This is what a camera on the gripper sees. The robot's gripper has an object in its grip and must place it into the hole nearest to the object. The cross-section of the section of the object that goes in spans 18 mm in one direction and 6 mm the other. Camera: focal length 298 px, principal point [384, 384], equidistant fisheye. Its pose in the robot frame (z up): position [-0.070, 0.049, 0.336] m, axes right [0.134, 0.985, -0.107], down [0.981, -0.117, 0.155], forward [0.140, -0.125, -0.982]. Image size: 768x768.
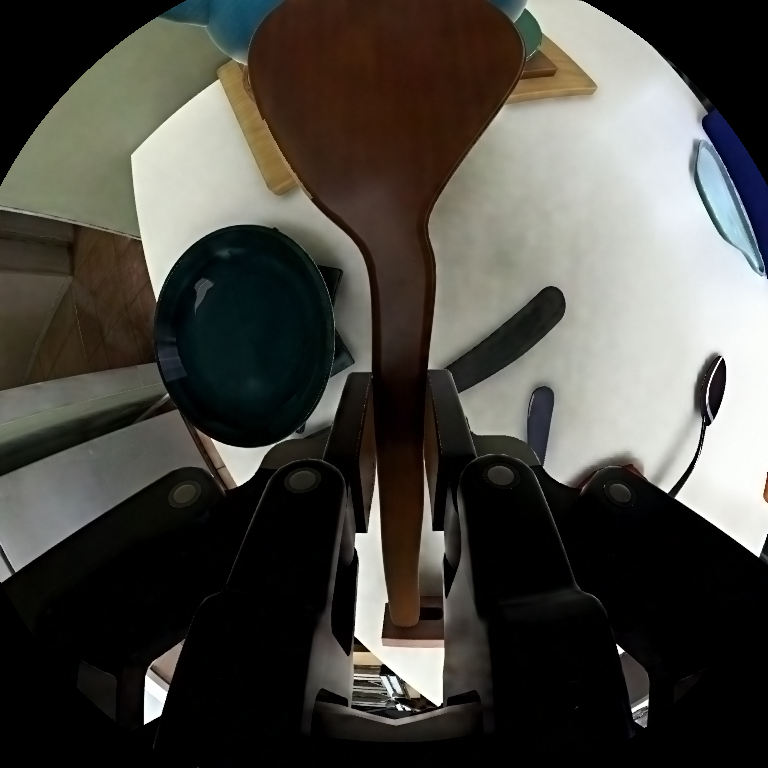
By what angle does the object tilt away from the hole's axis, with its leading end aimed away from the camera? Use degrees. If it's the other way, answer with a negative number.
0

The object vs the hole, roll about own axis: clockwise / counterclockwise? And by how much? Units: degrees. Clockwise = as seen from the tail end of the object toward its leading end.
3 degrees counterclockwise

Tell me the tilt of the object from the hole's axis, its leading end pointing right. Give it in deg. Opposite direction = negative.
0

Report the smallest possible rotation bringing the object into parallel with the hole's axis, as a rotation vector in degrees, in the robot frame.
[0, 0, 0]

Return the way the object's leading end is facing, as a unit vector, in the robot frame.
[0.95, -0.11, -0.29]

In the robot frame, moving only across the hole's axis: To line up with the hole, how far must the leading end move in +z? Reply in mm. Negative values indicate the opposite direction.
-8.3

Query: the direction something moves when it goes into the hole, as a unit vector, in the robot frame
[0.95, -0.12, -0.28]

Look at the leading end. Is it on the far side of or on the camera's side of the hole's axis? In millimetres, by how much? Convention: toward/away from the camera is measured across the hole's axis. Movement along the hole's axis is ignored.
9.5 mm to the camera's side

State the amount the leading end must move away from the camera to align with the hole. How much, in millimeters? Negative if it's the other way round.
9.5

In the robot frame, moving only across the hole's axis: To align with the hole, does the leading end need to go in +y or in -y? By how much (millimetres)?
13.8 mm +y
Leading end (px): [405, 623]
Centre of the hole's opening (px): [425, 613]
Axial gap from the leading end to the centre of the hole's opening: 0.4 mm
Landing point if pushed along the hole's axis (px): [405, 623]
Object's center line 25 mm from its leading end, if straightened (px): [405, 611]
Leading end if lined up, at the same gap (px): [425, 613]
